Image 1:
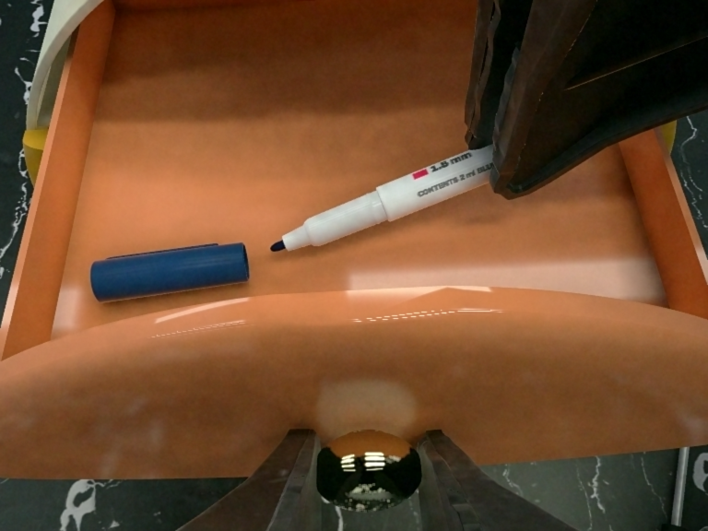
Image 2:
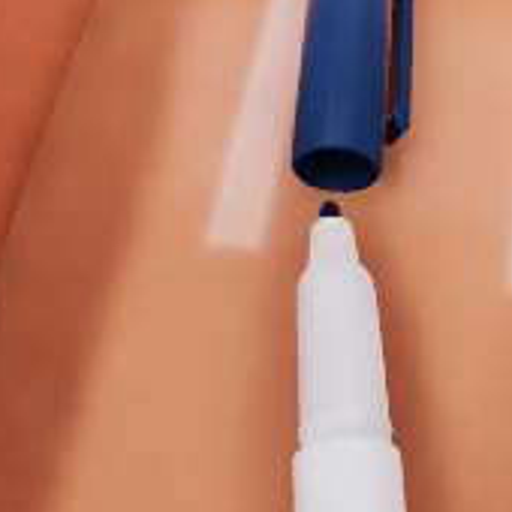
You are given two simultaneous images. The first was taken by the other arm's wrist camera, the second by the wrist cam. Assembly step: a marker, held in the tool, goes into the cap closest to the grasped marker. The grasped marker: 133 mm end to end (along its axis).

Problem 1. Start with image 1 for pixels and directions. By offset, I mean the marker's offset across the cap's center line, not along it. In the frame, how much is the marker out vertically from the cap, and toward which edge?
2 mm, toward the top edge
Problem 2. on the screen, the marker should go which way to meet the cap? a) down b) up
a
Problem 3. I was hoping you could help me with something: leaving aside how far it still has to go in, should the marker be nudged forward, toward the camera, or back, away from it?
back
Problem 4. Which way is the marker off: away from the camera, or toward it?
toward
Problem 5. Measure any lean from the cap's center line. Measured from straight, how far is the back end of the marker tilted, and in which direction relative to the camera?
7°, toward the camera
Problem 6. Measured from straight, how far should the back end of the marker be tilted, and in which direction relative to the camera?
7°, away from the camera
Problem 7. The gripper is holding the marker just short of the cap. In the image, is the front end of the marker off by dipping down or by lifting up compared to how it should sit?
down
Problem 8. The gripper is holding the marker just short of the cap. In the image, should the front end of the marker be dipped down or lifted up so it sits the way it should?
up
